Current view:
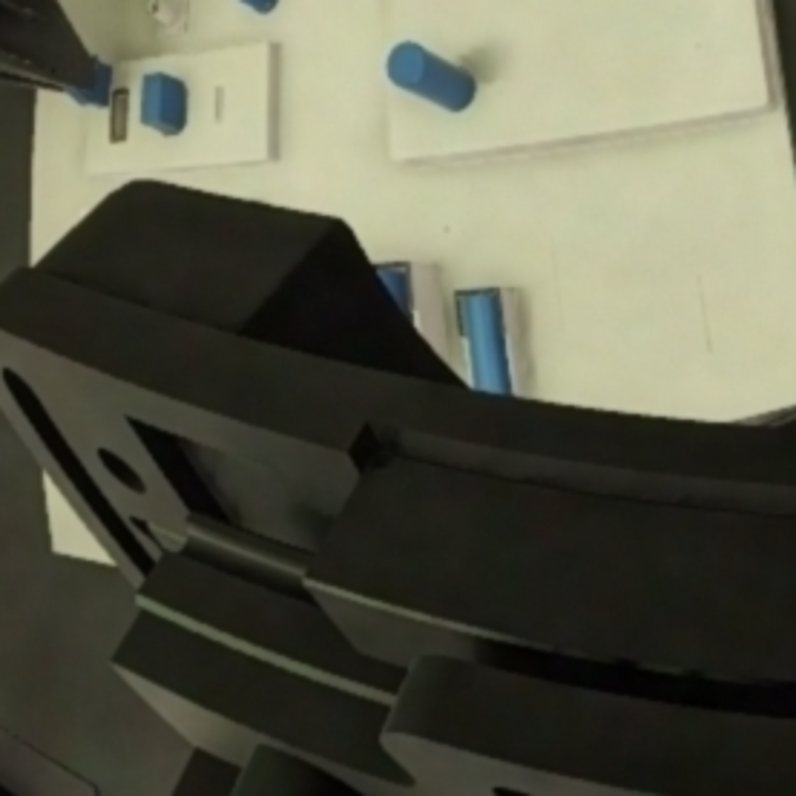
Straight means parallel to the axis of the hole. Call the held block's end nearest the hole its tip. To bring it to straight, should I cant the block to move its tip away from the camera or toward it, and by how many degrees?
Tip away from the camera, 9°

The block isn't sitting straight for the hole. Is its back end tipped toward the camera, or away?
Away

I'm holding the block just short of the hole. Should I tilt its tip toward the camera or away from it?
Away from the camera.

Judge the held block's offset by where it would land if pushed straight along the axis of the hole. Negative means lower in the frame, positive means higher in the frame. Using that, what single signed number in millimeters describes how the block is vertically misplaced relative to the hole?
+9.4 mm

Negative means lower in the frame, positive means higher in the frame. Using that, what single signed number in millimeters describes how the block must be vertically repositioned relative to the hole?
-9.4 mm

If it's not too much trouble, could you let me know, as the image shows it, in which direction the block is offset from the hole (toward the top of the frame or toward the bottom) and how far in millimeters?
Toward the top of the frame, 9.4 mm
